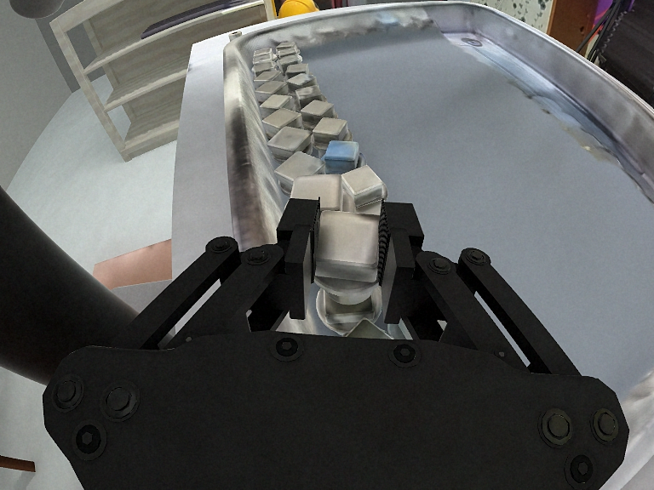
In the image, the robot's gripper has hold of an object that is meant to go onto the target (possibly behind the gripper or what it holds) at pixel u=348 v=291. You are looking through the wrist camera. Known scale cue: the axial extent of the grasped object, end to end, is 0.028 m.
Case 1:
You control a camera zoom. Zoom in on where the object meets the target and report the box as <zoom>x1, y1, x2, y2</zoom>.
<zoom>290, 220, 410, 340</zoom>
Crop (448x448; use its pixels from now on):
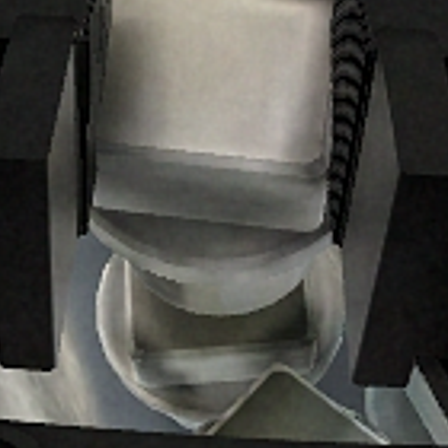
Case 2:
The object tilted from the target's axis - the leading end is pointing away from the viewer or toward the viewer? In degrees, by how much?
0 deg
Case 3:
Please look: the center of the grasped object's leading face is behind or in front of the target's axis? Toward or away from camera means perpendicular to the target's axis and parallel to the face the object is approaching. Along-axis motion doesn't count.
Behind
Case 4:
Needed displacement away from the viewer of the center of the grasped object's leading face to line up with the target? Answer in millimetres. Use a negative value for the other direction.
-2
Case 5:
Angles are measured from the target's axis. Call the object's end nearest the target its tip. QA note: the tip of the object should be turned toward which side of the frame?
Right
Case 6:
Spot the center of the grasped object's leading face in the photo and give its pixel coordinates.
(221, 229)
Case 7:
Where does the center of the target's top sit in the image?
(216, 265)
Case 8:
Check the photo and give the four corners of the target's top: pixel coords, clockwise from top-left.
(122, 194), (297, 178), (317, 341), (128, 356)
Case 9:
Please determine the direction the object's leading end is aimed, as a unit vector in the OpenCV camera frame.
[0.07, 0.57, 0.82]
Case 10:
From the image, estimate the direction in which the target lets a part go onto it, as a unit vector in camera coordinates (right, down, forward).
[0.10, 0.57, 0.82]
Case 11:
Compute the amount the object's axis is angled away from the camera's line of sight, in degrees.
28 deg
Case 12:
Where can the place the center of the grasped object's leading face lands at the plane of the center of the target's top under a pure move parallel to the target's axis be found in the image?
(223, 245)
